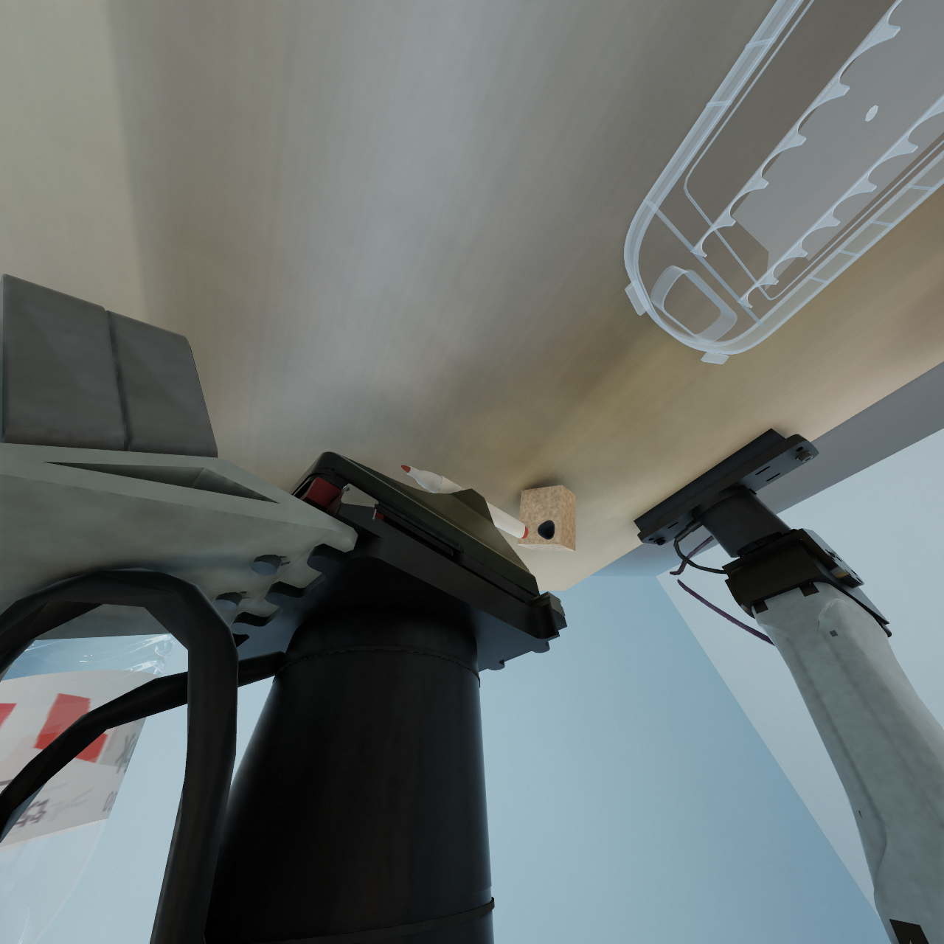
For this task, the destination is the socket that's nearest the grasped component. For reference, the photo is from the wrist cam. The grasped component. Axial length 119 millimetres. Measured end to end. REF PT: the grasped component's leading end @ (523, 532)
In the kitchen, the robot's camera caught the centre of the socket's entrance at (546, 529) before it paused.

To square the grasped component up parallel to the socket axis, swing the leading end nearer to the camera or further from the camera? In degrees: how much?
Further, 4°

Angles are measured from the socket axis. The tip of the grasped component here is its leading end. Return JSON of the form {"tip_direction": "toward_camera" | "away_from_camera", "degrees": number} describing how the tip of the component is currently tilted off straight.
{"tip_direction": "toward_camera", "degrees": 4}

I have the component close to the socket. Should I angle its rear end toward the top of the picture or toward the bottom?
Bottom

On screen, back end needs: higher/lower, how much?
Lower, 4°
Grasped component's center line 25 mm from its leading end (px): (504, 522)
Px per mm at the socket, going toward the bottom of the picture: 1.1
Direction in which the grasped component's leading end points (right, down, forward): [0.67, 0.44, 0.59]
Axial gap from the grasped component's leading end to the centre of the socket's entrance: 30 mm
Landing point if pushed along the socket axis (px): (542, 540)
